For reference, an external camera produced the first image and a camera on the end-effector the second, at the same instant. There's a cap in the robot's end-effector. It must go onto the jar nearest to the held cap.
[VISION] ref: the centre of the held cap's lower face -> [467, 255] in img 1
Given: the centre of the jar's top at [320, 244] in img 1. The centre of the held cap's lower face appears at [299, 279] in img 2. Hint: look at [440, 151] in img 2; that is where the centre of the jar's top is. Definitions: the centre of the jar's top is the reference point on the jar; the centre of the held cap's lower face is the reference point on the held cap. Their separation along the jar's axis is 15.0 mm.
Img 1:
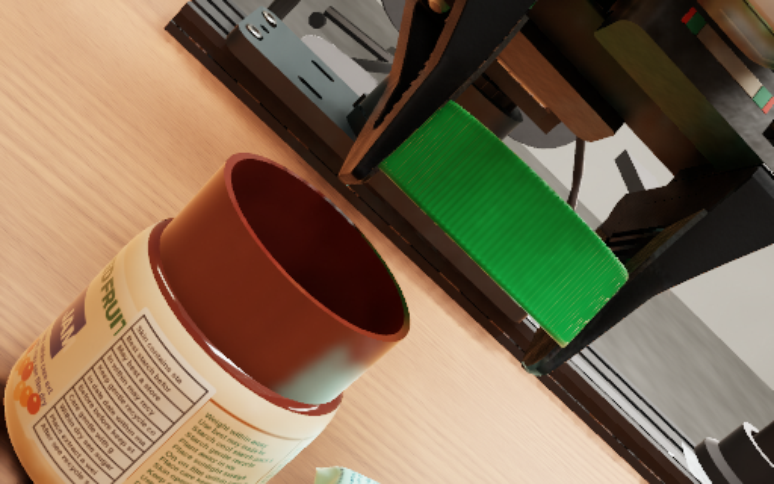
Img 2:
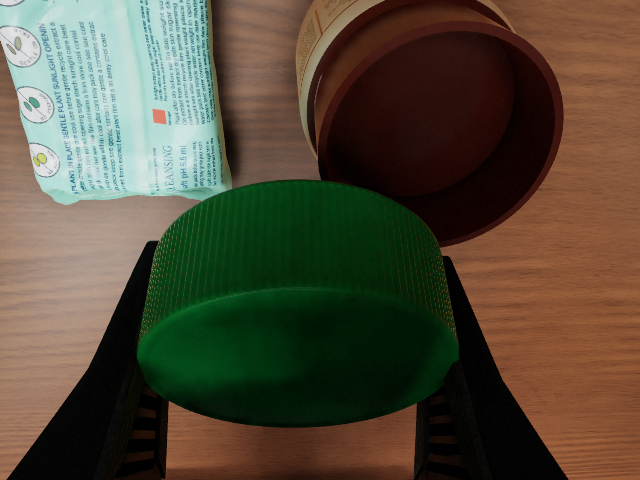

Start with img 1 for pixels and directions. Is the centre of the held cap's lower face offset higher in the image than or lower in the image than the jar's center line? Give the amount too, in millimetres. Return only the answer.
lower, 26.6 mm

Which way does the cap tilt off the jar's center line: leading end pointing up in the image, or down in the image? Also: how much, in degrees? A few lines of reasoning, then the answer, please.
Leading end at [467, 255]
20 mm back along its center line: [522, 199]
If it were straight, that would be at [524, 202]
The difference has a component of 3.1 px up in the image
At about 3.95 px/mm, that's 3.1 / 3.95 = 0.8 mm
Its tail end leans asin(0.8 / 20) = 2° that way, so its leading end points down in the image
Answer: down, 2°

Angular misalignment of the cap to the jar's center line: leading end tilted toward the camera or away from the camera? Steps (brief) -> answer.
If it were straight, the cap would be seen about 75° from end-on
It's seen about 90° from end-on
Its tail end leans 90 - 75 = 15° away from the camera, so its leading end points toward the camera
Answer: toward

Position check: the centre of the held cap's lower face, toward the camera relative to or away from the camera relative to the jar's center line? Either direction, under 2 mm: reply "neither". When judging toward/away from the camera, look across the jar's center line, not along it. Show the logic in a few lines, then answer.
Img 1: leading end at [467, 255], jar at [320, 244]
Img 2: leading end at [299, 279], jar at [440, 151]
Let g be the gap along the axis, d the offset away from img 1's camera, and s the offset downward in img 1
s ≈ 26.6 mm
In img 1 it looks 25.1 mm out along the axis: 0.94 g + 0.34 d - 0.02 s = 25.1
In img 2 it looks -42.9 mm across the axis (right is positive): -0.76 d - 0.66 s = -42.9
Solving: g = 15.2 mm, d = 33.3 mm
Answer: away
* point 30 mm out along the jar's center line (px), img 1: [409, 157]
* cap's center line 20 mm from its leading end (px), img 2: [299, 356]
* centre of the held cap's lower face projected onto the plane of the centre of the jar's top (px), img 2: [297, 242]
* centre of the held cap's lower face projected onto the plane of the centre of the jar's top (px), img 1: [426, 292]
